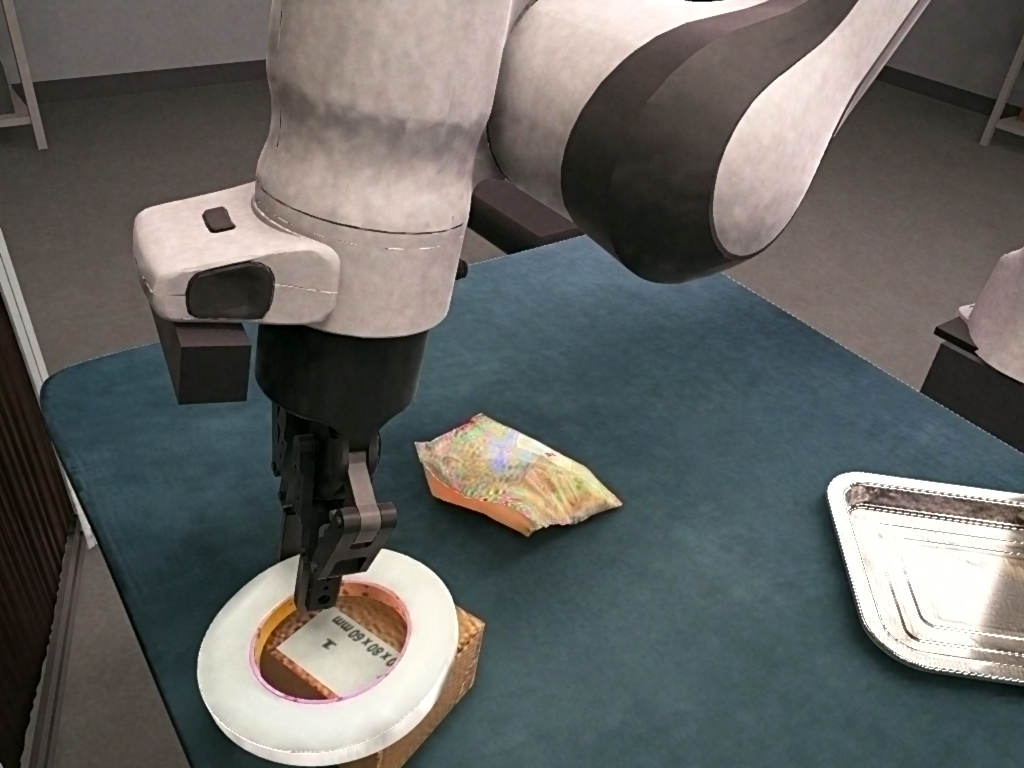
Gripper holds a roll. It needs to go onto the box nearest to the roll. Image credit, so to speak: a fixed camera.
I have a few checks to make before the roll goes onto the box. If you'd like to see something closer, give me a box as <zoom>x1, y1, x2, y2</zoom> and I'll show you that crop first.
<zoom>40, 228, 580, 768</zoom>
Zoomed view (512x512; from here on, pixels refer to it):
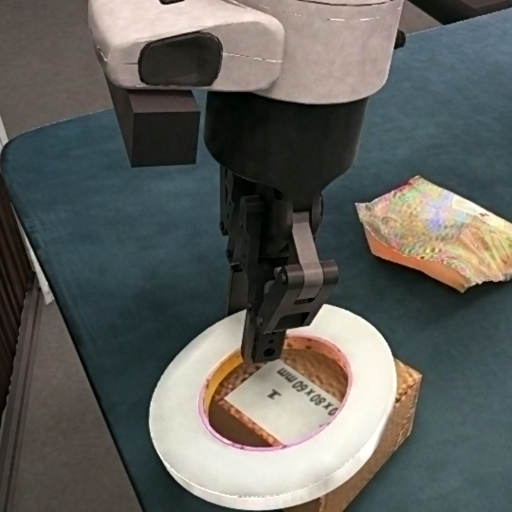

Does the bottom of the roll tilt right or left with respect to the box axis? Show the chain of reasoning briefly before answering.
Bottom at (280, 399)
10 mm back along its center line: (278, 387)
If it were straight, that would be at (280, 387)
The difference has a component of 1.4 px left
At about 1.96 px/mm, that's 1.4 / 1.96 = 0.7 mm
Its tail end leans asin(0.7 / 10) = 4° that way, so its bottom points right
Answer: Right

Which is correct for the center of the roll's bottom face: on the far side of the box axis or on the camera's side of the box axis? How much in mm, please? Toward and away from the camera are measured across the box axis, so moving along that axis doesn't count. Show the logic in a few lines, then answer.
Bottom at (280, 399), box at (298, 372)
Gap along the axis ≈ 11.8 mm
Pushed straight on, it lands at (281, 413)
Its miss has a component of 39.1 px towards the camera
Scale that way ≈ 1.48 px/mm
Offset = 39.1 / 1.48 = 26.4 mm
Answer: 26.4 mm to the camera's side

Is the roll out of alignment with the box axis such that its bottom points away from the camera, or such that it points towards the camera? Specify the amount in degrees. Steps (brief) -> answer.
If it were straight, the roll would be seen about 38° from end-on
It's seen about 39° from end-on
Its tail end leans 39 - 38 = 1° away from the camera, so its bottom points towards the camera
Answer: 1° towards
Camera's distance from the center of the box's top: 48.5 cm
